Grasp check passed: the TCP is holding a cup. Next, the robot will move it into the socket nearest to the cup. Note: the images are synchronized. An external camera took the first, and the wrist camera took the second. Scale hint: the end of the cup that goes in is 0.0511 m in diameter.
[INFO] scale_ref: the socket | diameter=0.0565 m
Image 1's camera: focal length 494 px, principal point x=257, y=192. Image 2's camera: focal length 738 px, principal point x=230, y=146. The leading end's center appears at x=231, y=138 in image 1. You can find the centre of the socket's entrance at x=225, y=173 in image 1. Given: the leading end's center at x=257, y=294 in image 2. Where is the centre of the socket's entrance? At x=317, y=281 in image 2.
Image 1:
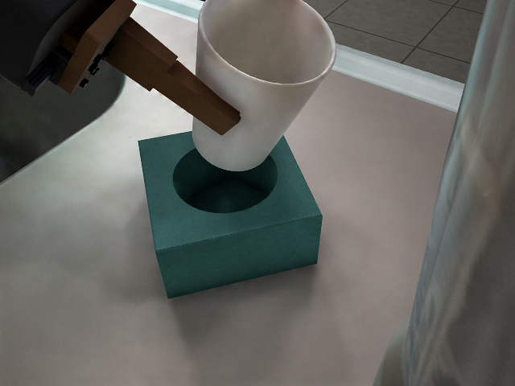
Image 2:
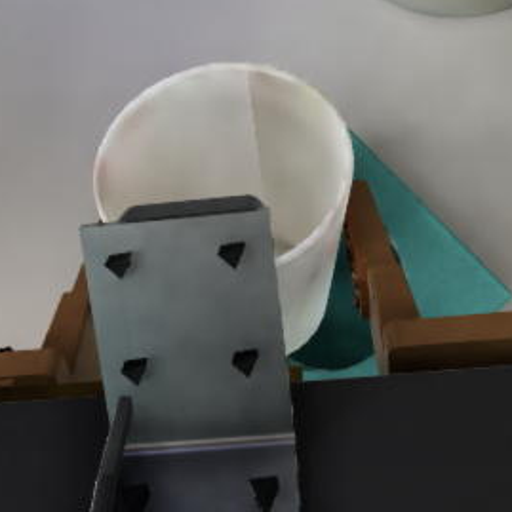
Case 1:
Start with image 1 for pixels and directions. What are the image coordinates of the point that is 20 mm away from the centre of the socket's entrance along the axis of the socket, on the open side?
x=222, y=145
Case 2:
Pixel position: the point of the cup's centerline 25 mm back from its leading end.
x=242, y=109
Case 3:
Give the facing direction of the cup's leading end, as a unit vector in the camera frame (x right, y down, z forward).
[-0.26, 0.50, 0.83]
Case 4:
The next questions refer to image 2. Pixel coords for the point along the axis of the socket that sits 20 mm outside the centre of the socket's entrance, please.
x=309, y=274
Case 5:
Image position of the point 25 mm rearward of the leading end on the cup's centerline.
x=247, y=258
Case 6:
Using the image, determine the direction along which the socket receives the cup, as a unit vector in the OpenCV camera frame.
[0.23, 0.26, 0.94]
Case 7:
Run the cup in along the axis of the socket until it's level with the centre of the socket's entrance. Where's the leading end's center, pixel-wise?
x=262, y=296
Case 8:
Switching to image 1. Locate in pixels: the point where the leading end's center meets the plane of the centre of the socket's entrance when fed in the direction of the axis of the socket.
x=232, y=151
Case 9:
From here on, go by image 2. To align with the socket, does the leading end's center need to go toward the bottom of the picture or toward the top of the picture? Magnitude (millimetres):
5 mm up
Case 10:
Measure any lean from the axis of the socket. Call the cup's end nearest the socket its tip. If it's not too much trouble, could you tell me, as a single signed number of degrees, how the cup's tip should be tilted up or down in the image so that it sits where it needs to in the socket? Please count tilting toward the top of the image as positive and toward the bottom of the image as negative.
+20°
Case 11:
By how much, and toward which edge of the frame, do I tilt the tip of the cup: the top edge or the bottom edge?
20° toward the top edge
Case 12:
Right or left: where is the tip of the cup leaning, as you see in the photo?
left
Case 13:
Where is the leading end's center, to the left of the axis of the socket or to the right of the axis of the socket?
Left
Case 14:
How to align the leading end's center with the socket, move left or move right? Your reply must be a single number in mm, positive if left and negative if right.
-18
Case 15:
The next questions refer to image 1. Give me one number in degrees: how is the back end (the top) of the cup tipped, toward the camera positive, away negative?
+14°
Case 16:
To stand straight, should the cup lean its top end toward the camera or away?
away
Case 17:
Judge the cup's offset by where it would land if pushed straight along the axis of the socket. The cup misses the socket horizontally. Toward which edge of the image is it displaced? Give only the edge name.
right
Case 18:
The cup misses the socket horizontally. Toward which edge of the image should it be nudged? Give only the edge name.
left
